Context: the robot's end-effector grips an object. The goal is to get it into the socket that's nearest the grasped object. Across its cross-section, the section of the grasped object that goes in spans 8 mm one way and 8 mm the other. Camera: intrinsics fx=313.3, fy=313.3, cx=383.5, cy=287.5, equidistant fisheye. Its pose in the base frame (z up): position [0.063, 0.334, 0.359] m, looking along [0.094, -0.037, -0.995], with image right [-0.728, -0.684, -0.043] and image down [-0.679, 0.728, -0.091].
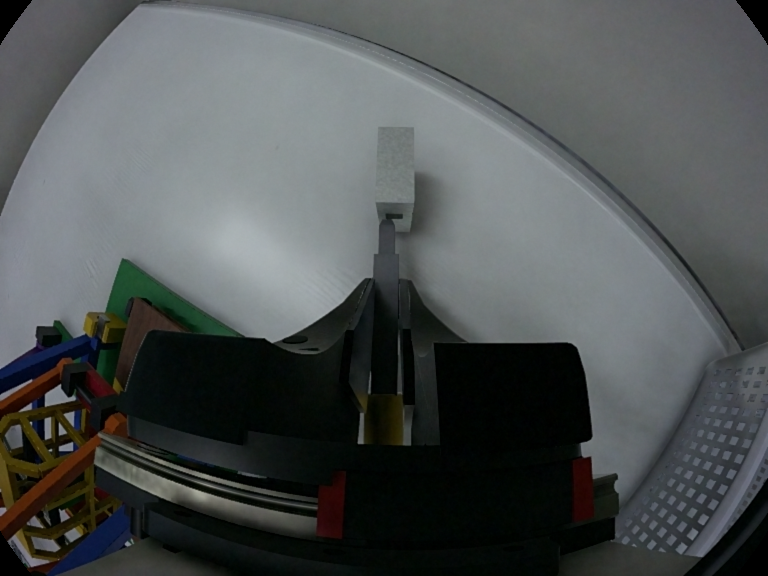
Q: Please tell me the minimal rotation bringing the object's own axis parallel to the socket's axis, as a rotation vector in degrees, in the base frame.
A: [-7, -6, -1]
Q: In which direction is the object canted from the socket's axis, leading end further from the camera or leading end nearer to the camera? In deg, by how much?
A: Further, 9°
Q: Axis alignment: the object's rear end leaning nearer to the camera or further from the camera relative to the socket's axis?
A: Nearer
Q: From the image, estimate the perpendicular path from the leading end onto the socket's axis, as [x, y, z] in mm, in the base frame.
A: [-2.6, -2.3, 2.9]
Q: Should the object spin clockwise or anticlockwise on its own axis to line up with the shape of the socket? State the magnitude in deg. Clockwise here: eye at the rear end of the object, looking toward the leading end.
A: Hard to tell from this view: probably between 26° clockwise and 5° anticlockwise. I'd look again from closer, or from another side.
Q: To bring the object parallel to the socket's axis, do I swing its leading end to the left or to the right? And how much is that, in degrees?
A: Right, 1°
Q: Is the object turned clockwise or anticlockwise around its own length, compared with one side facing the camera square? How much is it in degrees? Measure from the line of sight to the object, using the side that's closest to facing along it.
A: Can't tell exactly from this view: somewhere between 14° clockwise and 17° anticlockwise. I'd look again from closer, or from another side.
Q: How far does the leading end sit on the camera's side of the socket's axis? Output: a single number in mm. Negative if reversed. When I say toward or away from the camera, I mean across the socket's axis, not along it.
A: -3
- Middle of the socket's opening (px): [394, 216]
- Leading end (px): [387, 221]
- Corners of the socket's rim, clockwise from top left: [385, 213], [403, 213], [402, 219], [385, 218]
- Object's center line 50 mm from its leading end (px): [385, 318]
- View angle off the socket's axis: 72°
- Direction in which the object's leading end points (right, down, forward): [0.02, -0.97, 0.24]
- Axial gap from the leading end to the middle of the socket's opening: 2 mm
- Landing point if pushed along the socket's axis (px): [387, 218]
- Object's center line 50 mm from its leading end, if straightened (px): [384, 319]
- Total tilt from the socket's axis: 9°
